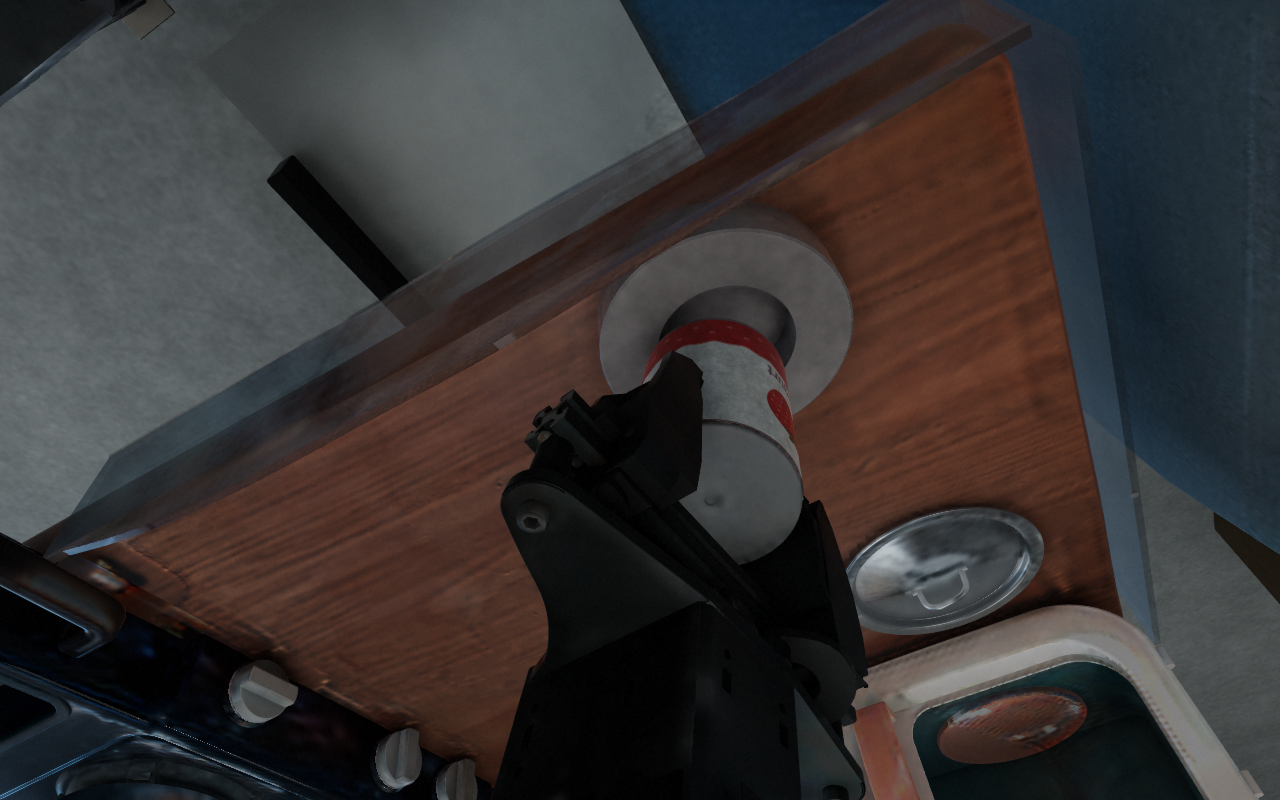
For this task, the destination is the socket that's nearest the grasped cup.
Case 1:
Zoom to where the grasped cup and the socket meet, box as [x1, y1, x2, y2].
[530, 200, 920, 590]
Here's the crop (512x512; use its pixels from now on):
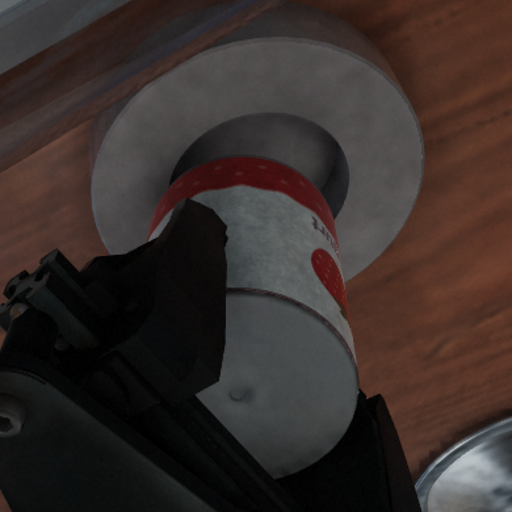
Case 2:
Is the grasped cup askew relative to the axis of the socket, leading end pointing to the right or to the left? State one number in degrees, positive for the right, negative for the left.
+7
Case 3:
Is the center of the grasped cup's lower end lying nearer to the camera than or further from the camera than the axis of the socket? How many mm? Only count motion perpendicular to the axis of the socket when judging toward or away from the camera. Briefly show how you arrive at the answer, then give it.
Leading end at (242, 237), socket at (258, 191)
Gap along the axis ≈ 15.0 mm
Pushed straight in, it lands at (232, 200)
Its miss has a component of 1.4 px further from the camera
Scale that way ≈ 3.2 px/mm
Offset = 1.4 / 3.2 = 0.4 mm
Final answer: Further, 0.4 mm
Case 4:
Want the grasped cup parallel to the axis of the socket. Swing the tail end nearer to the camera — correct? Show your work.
Leading end at (242, 237)
50 mm back along its center line: (238, 362)
If it were straight, that would be at (280, 392)
The difference has a component of 34.5 px nearer to the camera
At about 3.48 px/mm, that's 34.5 / 3.48 = 9.9 mm
Its tail end leans asin(9.9 / 50) = 11° that way, so its leading end points further from the camera
Final answer: No
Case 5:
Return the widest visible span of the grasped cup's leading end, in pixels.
183 px
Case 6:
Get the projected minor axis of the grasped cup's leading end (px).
159 px
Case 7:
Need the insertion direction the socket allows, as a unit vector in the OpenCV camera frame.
[-0.08, -0.64, 0.77]
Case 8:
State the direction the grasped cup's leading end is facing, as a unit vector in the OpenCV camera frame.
[0.10, -0.51, 0.86]
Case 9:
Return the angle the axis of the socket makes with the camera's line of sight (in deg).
37 degrees
